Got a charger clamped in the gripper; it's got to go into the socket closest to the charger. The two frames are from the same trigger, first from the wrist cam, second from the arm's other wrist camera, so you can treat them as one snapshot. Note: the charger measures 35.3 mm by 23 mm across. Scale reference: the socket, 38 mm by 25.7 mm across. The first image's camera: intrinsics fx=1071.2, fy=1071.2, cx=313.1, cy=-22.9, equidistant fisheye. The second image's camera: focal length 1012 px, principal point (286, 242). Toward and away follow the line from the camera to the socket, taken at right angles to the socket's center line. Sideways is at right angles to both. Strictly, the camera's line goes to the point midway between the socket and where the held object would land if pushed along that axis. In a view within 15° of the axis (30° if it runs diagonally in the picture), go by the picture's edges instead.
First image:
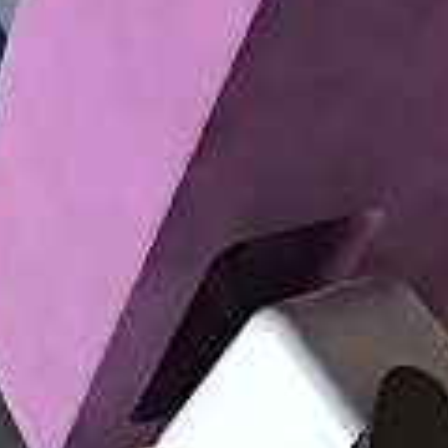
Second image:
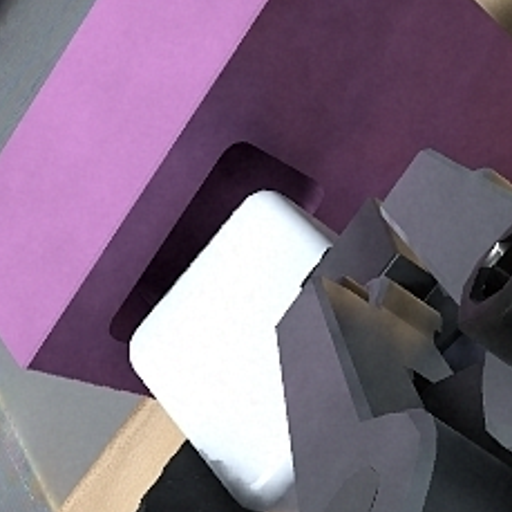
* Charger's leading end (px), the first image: (261, 356)
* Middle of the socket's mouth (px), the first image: (253, 323)
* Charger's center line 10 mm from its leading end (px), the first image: (306, 420)
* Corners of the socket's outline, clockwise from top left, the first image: (218, 245), (393, 203), (280, 380), (125, 429)
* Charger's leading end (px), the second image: (223, 282)
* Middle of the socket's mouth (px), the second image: (220, 259)
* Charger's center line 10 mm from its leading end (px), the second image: (258, 319)
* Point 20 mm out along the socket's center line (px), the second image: (290, 328)
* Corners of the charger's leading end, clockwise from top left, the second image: (250, 181), (318, 229), (199, 371), (119, 339)
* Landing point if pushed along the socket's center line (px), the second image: (212, 270)
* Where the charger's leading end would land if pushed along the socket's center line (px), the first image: (246, 334)
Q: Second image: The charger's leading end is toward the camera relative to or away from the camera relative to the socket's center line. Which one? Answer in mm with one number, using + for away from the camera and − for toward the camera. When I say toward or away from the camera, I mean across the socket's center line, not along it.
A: 0.5
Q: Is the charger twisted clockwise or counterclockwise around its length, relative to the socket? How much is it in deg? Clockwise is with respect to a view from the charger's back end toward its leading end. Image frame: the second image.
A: 6 degrees clockwise
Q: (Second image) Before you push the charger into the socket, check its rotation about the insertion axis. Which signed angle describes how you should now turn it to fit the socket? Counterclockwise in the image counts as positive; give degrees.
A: +6°
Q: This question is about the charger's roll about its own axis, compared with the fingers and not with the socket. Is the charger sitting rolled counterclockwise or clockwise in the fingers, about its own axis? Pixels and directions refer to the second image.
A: Clockwise
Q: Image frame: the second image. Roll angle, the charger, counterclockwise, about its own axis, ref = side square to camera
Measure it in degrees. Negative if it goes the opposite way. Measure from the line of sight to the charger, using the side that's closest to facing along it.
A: 12
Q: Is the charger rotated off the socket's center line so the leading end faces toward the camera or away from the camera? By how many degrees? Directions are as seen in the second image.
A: 4 degrees toward
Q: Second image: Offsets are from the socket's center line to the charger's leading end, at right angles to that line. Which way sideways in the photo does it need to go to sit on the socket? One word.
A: right
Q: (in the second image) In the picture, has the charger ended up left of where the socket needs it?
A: Yes
